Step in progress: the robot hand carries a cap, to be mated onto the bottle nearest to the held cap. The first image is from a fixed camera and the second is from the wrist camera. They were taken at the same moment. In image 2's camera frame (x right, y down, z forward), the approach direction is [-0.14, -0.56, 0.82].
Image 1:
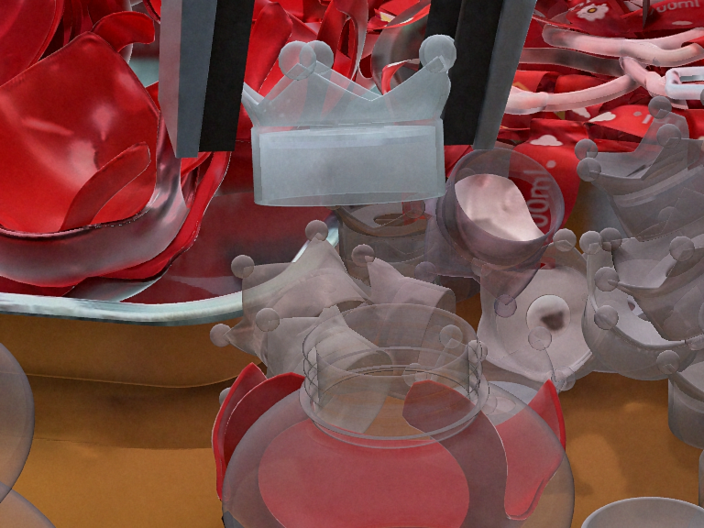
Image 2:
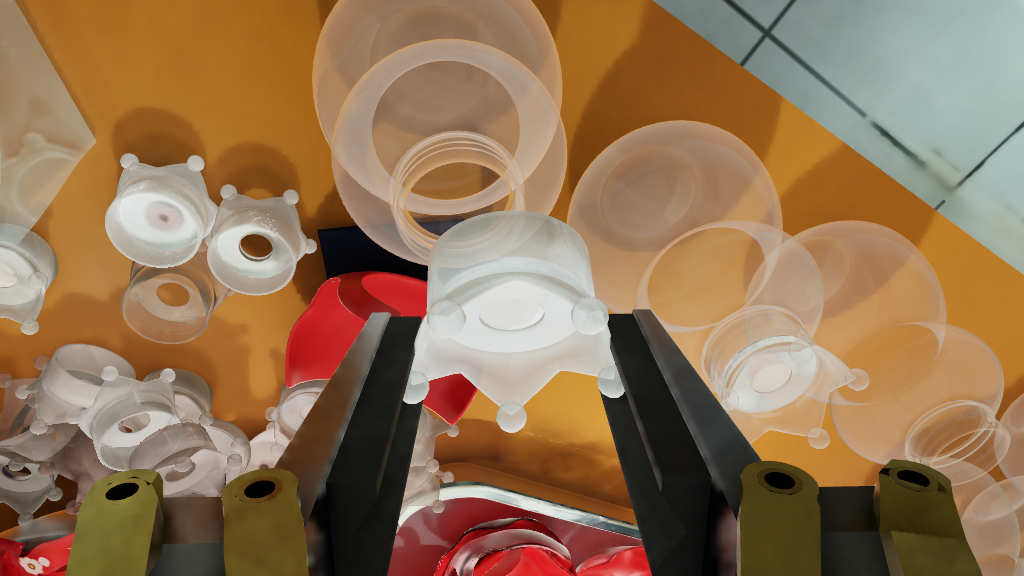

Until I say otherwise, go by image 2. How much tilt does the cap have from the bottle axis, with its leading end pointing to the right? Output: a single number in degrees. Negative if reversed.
8

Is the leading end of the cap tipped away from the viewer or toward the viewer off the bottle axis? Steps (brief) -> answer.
If it were straight, the cap would be seen about 33° from end-on
It's seen about 52° from end-on
Its rear end leans 52 - 33 = 19° away from the viewer, so its leading end points toward the viewer
So: toward

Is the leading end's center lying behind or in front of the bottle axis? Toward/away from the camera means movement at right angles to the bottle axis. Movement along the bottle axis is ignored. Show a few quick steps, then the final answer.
Image 2: leading end at (508, 264), bottle at (462, 215)
Image 1: leading end at (350, 199), bottle at (390, 339)
Let g be the gap along the axis, d the offset away from image 2's camera, and s the offset to the right in image 2
s ≈ 9.3 mm
In image 2 it looks 13.3 mm out along the axis: 0.48 g + 0.88 d - 0.04 s = 13.3
In image 1 it looks 28.5 mm out along the axis: 0.89 g + 0.41 d - 0.18 s = 28.5
Solving: g = 35.7 mm, d = -3.9 mm
So: in front
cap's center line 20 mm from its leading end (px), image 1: (345, 100)
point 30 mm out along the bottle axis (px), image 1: (384, 208)
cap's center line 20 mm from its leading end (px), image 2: (513, 334)
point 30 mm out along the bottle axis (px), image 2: (471, 273)
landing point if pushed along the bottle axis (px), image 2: (491, 197)
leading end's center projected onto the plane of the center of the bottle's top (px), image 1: (357, 356)
